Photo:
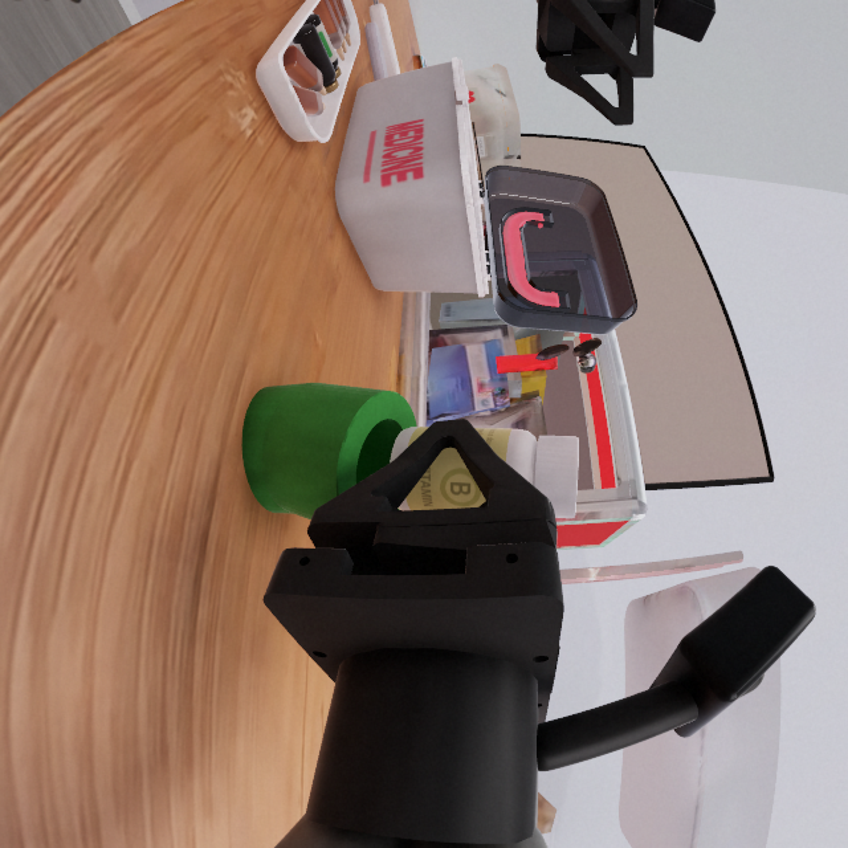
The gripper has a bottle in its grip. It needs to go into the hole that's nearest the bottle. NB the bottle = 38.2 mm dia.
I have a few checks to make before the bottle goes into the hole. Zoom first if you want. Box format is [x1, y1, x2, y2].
[240, 340, 610, 710]
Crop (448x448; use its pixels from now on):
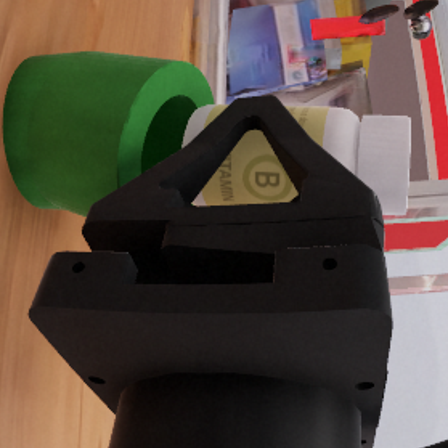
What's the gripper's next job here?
Tilt the bottle's tail end 8 degrees down in the image and 6 degrees closer to the camera, pivoting on its leading end. Move the bottle 0.0104 m closer to the camera. Then guide it straight in.
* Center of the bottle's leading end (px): (198, 156)
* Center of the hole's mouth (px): (174, 151)
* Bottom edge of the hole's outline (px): (162, 206)
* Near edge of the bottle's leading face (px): (178, 151)
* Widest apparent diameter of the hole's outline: 113 px
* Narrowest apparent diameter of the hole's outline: 58 px
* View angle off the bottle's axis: 68 degrees
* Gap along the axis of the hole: 0.0041 m
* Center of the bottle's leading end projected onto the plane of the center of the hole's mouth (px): (188, 154)
